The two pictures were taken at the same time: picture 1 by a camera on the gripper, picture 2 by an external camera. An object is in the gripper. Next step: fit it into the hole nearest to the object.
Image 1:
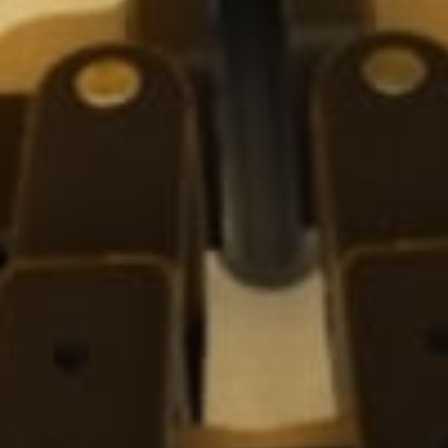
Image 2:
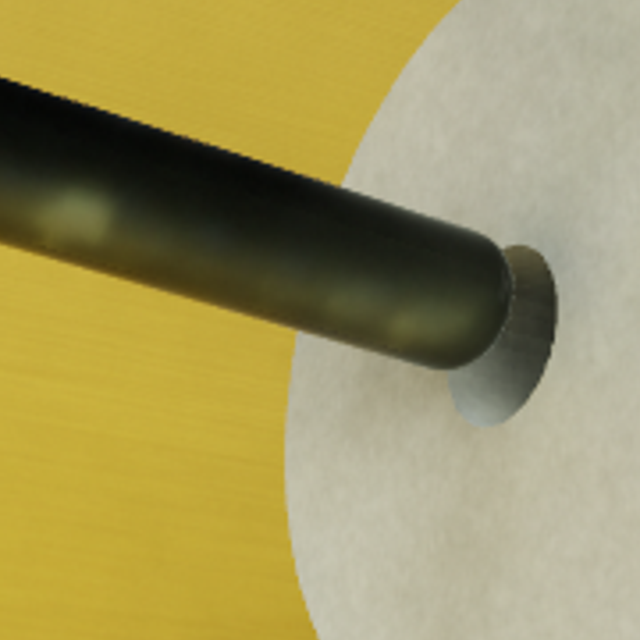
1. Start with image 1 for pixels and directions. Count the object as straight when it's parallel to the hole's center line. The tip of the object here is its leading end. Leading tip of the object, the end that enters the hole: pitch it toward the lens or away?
Toward the lens
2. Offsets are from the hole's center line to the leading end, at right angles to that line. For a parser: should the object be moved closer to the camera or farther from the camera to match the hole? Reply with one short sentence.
It should be moved farther from the camera.
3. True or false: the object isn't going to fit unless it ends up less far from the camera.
False
